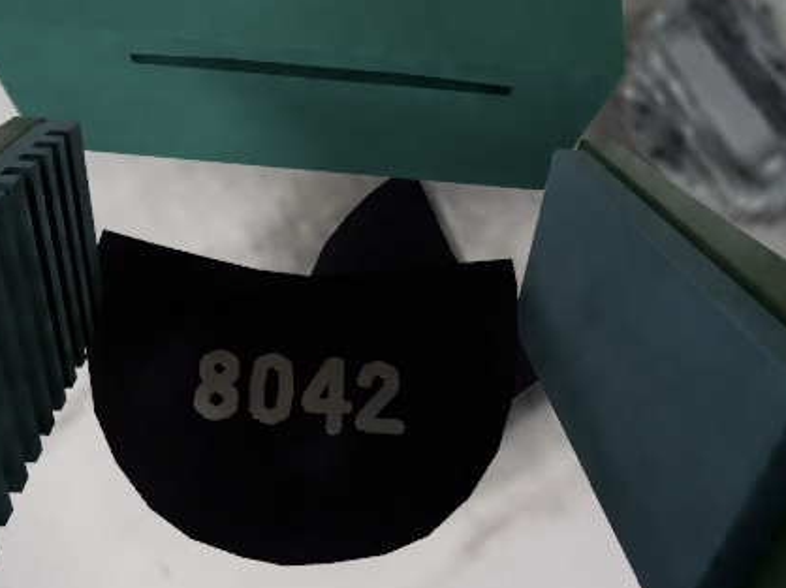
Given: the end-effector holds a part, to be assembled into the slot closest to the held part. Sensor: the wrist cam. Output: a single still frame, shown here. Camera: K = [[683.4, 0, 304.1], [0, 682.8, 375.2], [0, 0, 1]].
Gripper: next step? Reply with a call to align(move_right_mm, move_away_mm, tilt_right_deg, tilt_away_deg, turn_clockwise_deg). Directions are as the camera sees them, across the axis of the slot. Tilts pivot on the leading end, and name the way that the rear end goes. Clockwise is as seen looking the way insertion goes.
align(-0.3, 1.9, 0, 1, 0)

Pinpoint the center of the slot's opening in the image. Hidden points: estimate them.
[321, 73]

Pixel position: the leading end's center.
[308, 242]

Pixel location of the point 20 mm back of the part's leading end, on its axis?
[296, 392]

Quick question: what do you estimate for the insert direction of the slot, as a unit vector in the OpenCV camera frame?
[0.08, -0.96, 0.26]

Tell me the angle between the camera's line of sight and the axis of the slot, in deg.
51

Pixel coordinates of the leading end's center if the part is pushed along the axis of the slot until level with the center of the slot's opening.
[324, 63]

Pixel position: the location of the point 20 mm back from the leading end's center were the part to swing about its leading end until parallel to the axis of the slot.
[295, 393]

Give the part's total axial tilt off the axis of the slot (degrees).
1

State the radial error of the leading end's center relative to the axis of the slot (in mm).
2.0
